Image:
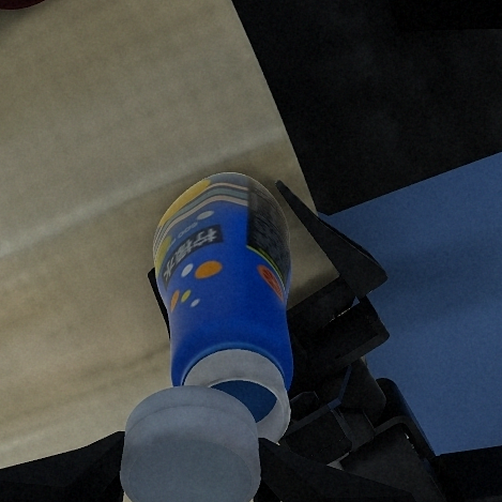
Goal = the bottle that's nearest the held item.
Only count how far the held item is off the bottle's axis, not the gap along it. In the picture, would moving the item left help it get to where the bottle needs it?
No
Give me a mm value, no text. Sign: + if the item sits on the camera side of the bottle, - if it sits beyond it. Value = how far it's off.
-1.3
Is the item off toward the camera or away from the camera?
away from the camera
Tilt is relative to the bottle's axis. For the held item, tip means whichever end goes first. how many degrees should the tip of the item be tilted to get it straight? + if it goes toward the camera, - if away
-5°
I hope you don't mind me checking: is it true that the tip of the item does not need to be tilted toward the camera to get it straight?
Yes
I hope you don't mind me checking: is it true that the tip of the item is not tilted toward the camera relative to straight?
No
